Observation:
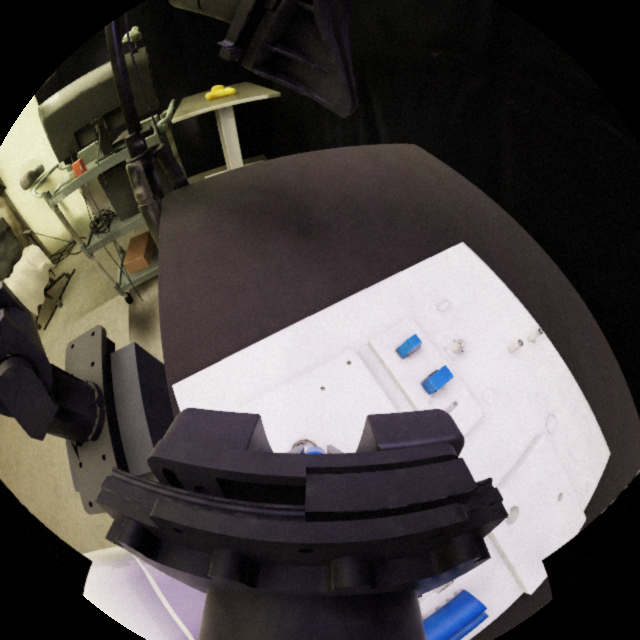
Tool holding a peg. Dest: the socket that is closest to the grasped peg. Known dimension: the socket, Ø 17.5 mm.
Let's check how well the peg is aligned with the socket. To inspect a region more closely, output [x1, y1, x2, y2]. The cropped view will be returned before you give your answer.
[260, 400, 360, 500]
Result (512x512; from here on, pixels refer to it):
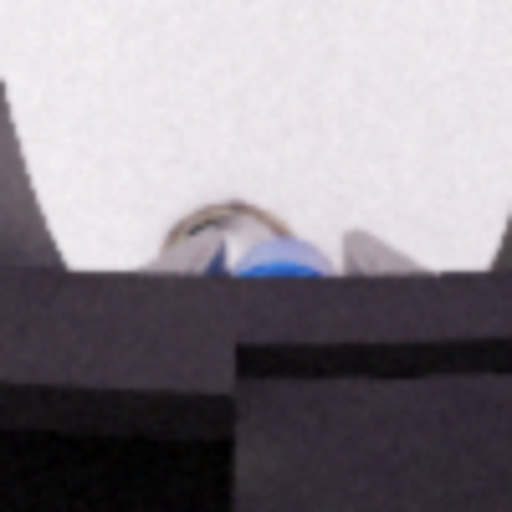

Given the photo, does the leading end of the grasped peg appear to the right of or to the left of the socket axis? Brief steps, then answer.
Leading end at [284, 290], socket at [230, 274]
Gap along the axis ≈ 1.0 mm
Pushed straight in, it lands at [284, 290]
Its miss has a component of 53.9 px to the right
Scale that way ≈ 7.06 px/mm
Offset = 53.9 / 7.06 = 7.6 mm
Answer: Right

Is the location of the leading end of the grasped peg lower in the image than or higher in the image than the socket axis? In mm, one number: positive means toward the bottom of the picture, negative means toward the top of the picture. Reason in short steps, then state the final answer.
Leading end at [284, 290], socket at [230, 274]
Gap along the axis ≈ 1.0 mm
Pushed straight in, it lands at [284, 290]
Its miss has a component of 15.7 px toward the bottom of the picture
Scale that way ≈ 6.73 px/mm
Offset = 15.7 / 6.73 = 2.3 mm
Answer: 2.3
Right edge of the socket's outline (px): [293, 274]
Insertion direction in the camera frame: [-0.01, 0.50, 0.87]
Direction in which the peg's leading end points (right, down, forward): [-0.01, 0.43, 0.90]
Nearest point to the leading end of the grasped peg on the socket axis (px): [230, 274]
